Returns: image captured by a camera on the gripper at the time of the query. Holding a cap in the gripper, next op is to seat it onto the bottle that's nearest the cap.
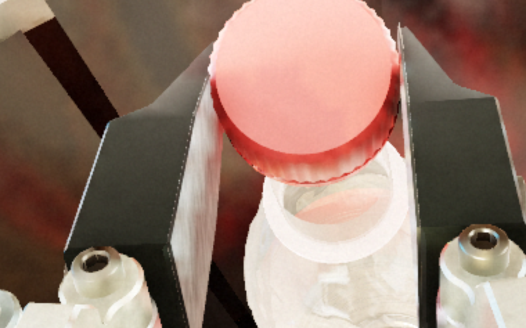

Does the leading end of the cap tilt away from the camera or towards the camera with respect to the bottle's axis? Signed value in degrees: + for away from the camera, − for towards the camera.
15
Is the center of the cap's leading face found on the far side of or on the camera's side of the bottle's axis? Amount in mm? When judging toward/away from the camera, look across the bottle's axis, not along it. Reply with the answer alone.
3.8 mm to the camera's side
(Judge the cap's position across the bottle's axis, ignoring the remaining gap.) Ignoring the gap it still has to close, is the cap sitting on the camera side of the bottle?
Yes
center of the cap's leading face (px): [309, 100]
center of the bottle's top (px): [335, 189]
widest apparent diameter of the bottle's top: 149 px
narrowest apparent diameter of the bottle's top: 134 px
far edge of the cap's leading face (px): [287, 21]
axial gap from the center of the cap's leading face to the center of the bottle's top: 44.8 mm
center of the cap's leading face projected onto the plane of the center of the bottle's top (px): [340, 204]
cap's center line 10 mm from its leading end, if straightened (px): [300, 69]
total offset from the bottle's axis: 3.8 mm
